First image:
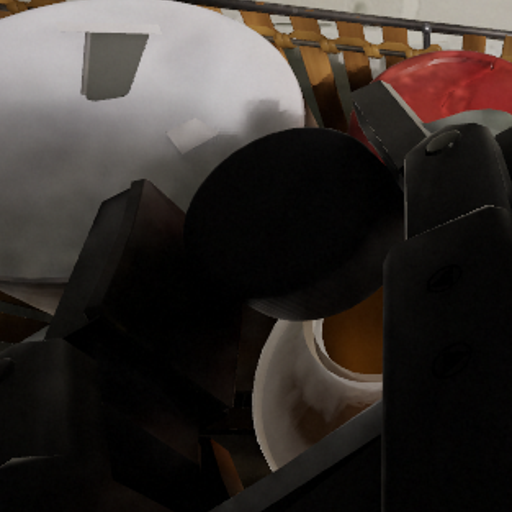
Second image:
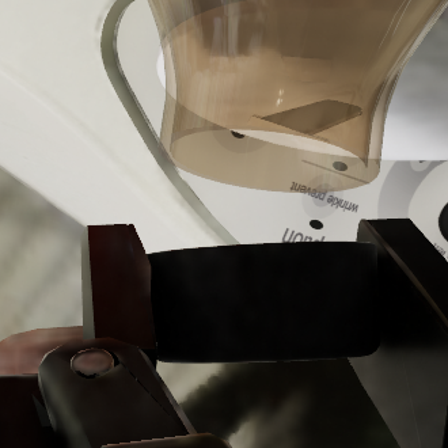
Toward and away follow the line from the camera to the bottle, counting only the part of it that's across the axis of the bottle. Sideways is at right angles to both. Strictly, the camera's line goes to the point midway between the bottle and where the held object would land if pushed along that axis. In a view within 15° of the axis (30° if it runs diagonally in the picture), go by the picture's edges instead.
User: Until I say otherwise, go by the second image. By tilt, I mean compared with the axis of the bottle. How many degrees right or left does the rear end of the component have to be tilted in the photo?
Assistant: 11° left.
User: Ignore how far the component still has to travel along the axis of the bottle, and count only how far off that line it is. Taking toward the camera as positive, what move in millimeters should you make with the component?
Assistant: 14.1 mm
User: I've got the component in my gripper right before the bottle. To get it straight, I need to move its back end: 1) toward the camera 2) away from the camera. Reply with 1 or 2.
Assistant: 1
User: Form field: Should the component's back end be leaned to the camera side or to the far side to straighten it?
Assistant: The back end should be leaned 9° to the camera side.
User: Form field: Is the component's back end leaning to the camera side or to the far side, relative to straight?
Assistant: The back end leans 9° to the far side.
